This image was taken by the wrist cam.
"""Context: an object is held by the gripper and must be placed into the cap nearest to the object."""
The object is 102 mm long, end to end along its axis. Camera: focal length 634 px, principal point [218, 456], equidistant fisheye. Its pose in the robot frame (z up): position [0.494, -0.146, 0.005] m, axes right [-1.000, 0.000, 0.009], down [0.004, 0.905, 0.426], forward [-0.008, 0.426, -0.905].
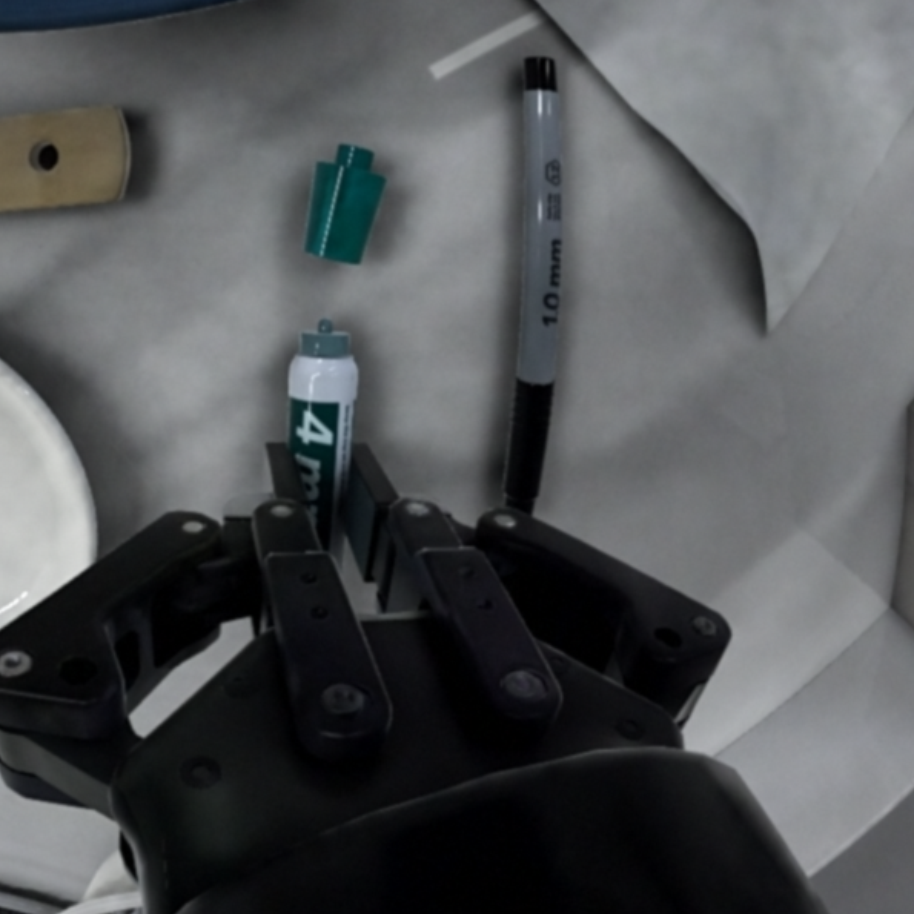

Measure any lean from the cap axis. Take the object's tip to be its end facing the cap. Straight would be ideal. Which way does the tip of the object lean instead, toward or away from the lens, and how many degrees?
Away from the lens, 7°
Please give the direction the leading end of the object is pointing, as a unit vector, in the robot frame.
[-0.01, -0.99, -0.15]
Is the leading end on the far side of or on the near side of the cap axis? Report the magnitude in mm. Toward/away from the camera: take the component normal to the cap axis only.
Can't tell exactly from this view: probably between 11.0 mm to the near side and 8.0 mm to the far side. A closer look or another angle would help.
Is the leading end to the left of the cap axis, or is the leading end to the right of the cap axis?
right
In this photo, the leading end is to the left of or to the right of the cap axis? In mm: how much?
right, 1.9 mm
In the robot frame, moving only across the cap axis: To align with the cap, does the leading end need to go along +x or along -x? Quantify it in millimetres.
+x, 2.0 mm
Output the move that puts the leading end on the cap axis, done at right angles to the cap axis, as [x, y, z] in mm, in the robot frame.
[2.0, -0.4, 0.1]
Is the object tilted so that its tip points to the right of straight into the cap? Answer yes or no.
no
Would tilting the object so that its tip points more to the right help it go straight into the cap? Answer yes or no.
yes
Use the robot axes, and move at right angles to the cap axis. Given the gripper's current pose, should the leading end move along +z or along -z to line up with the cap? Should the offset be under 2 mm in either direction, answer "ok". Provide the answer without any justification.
ok
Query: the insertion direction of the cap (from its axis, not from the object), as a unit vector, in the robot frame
[-0.19, -0.98, 0.00]
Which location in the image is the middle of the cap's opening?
[331, 257]
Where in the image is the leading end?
[325, 318]
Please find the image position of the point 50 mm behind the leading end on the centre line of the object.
[316, 505]
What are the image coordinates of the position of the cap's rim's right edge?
[358, 264]
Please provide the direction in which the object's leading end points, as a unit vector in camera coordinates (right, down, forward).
[0.01, -0.96, -0.28]
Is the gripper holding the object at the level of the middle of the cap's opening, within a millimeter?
no
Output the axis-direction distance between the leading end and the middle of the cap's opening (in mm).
15.4 mm
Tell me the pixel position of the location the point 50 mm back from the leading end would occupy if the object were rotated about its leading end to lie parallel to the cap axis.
[281, 491]
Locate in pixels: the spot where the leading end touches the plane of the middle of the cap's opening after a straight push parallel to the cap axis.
[339, 259]
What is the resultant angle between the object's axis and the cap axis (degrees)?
13°
